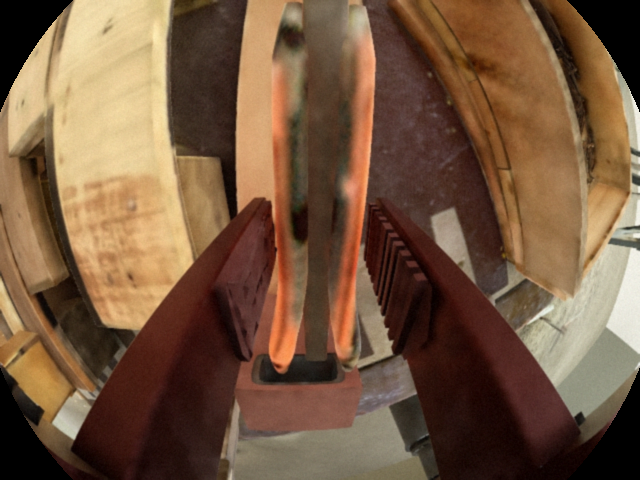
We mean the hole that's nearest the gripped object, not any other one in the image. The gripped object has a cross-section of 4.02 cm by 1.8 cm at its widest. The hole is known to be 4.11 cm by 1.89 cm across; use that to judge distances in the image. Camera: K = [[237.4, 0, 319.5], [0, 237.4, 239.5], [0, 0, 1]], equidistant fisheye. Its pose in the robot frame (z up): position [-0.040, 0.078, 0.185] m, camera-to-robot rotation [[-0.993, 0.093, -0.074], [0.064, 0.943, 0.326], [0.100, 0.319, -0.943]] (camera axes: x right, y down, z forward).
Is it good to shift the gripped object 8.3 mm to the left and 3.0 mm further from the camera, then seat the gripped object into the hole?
No. Swing the gripped object's rear end 14° further from the camera, pivoting on its leading end. Roll it 2° anticlockwise, as seen from its rear end. Then make that move, and guide it straight in.
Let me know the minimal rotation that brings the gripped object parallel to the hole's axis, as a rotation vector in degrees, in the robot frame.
[14, -1, -2]
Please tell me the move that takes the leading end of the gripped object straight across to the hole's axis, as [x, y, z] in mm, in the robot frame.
[8.1, -0.8, -3.5]
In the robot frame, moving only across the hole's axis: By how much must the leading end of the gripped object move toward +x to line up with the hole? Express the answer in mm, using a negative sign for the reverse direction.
8.1
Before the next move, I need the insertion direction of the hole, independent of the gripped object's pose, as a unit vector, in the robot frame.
[0.10, 1.00, 0.00]
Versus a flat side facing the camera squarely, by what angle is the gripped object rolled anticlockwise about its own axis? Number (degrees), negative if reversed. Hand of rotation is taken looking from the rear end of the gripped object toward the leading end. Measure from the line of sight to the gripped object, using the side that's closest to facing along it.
3
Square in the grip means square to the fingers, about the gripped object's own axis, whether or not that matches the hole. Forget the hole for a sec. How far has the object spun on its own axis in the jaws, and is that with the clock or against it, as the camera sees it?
2 degrees against the clock
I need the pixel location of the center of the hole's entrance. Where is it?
(298, 368)
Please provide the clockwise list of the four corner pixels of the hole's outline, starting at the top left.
(261, 355), (334, 354), (340, 380), (257, 381)
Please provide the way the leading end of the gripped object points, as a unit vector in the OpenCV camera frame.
[-0.03, 0.84, 0.54]
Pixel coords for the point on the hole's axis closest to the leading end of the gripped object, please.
(297, 353)
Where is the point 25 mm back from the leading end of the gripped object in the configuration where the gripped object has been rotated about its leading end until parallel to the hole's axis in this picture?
(316, 317)
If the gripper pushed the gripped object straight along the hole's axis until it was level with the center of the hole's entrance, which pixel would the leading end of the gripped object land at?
(314, 373)
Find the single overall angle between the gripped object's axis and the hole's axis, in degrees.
15
